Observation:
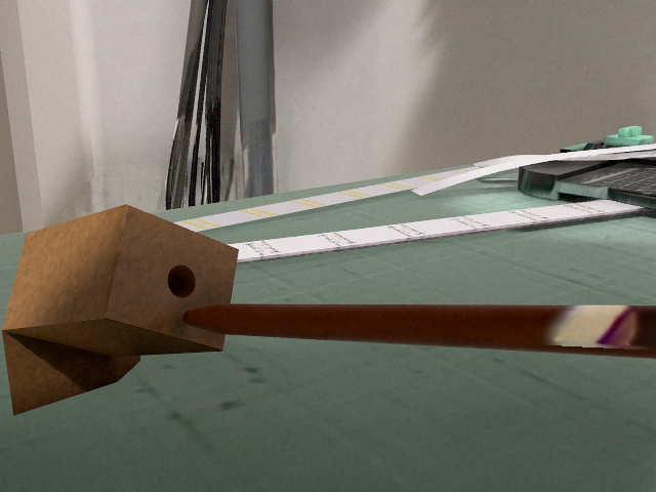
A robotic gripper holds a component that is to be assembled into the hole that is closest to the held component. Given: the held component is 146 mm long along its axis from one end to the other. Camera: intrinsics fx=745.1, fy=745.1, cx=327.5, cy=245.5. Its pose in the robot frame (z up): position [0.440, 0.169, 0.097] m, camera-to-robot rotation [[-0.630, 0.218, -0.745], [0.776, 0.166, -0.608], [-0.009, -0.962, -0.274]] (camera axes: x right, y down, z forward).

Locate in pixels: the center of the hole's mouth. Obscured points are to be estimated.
x=181, y=281
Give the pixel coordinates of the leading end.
x=189, y=317
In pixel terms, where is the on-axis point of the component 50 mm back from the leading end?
x=354, y=322
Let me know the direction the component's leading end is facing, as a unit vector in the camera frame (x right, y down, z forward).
[-0.72, 0.05, 0.69]
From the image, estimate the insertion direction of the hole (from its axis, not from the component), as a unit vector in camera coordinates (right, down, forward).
[-0.74, 0.13, 0.66]
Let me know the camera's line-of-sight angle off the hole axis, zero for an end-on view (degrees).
37°
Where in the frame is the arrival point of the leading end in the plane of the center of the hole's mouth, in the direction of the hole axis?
x=183, y=318
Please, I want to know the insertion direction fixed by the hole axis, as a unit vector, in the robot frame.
[0.00, -0.96, -0.30]
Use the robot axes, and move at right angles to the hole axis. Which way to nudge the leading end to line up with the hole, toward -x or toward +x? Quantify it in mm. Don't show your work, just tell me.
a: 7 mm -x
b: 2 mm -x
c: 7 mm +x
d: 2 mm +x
b
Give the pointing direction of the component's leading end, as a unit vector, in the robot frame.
[-0.05, -0.97, -0.23]
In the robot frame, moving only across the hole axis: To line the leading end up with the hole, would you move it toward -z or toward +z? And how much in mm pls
+z, 8 mm
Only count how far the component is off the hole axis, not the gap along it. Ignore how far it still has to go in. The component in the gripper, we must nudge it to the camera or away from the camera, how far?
Away from the camera, 1 mm.
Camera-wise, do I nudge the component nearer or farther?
farther
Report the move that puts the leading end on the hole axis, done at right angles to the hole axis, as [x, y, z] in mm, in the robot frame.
[-2.3, -2.4, 7.8]
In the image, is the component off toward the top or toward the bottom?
Bottom
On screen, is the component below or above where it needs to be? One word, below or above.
below
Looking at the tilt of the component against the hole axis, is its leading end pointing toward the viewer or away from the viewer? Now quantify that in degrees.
away, 2°
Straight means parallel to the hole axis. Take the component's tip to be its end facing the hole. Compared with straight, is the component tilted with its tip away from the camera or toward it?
It's tilted with its tip away from the camera.
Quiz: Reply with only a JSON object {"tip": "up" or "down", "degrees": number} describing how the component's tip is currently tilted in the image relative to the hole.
{"tip": "up", "degrees": 4}
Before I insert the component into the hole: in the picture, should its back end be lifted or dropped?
Lifted
